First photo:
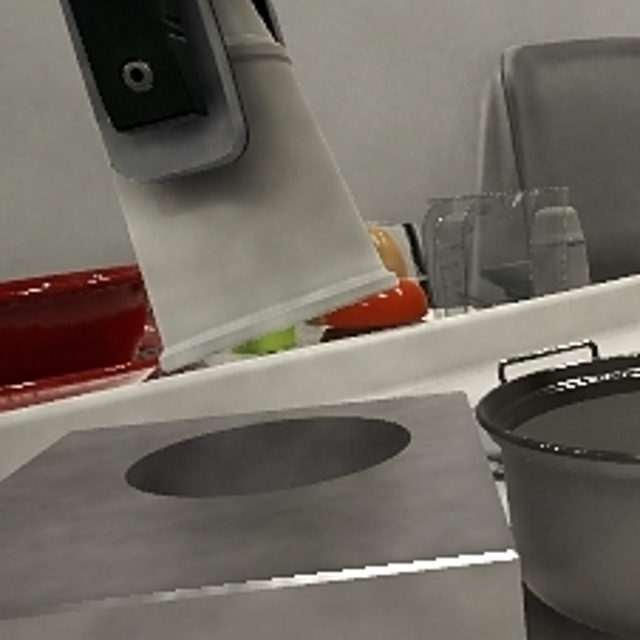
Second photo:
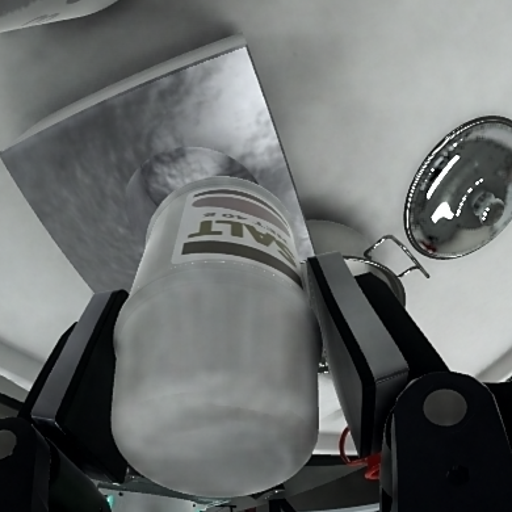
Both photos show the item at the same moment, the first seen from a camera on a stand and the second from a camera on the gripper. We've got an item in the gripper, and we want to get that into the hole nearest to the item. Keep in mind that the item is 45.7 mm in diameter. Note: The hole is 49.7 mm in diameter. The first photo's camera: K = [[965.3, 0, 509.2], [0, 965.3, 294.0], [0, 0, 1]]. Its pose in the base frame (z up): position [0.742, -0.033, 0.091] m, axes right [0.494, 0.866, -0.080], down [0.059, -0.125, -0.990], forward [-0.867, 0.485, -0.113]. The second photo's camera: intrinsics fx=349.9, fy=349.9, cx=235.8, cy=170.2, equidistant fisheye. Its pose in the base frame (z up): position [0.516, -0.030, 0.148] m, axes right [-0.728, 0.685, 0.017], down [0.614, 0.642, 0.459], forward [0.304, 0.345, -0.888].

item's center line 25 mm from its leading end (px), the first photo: (237, 202)
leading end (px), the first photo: (285, 328)
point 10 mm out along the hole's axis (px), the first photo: (266, 397)
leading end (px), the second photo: (221, 250)
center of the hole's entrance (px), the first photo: (272, 451)
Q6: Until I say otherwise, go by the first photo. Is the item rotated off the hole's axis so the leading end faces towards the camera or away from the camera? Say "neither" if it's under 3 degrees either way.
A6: towards
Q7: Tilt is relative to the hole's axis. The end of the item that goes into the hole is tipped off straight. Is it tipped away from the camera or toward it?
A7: toward
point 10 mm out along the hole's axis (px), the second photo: (191, 229)
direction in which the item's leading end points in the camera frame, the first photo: [0.35, 0.94, 0.05]
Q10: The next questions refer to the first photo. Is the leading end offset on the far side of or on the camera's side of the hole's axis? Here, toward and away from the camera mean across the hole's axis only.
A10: far side
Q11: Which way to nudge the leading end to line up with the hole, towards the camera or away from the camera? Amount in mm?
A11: towards, 9 mm
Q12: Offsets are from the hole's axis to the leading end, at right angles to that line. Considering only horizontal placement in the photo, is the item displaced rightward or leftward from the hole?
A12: It's displaced rightward.
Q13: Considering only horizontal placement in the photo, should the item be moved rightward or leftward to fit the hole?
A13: It should be moved leftward.
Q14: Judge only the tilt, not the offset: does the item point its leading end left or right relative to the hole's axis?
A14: right
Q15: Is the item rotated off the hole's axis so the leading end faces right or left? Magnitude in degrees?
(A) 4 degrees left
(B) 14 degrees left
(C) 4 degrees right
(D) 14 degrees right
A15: D
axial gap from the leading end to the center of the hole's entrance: 21 mm
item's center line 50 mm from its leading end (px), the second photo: (214, 365)
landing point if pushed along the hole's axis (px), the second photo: (222, 211)
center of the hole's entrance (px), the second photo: (193, 212)
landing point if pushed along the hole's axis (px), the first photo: (297, 436)
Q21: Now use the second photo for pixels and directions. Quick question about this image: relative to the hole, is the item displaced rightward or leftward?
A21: It's displaced rightward.
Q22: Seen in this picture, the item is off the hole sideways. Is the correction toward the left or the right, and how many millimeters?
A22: Toward the left, 10 mm
